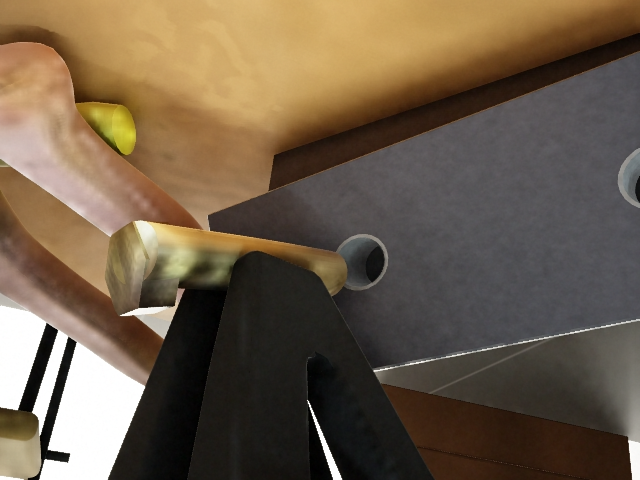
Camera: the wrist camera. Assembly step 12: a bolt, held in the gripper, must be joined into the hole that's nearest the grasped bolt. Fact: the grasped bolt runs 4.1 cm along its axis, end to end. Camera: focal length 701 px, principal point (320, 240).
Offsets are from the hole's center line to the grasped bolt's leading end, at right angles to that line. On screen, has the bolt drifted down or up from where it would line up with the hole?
Down
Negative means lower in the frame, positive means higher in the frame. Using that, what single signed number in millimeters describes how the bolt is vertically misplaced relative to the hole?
-3 mm
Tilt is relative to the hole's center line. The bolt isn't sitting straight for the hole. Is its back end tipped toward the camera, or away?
Away
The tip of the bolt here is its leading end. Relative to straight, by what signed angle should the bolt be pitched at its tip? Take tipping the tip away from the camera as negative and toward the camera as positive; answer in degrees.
-4°
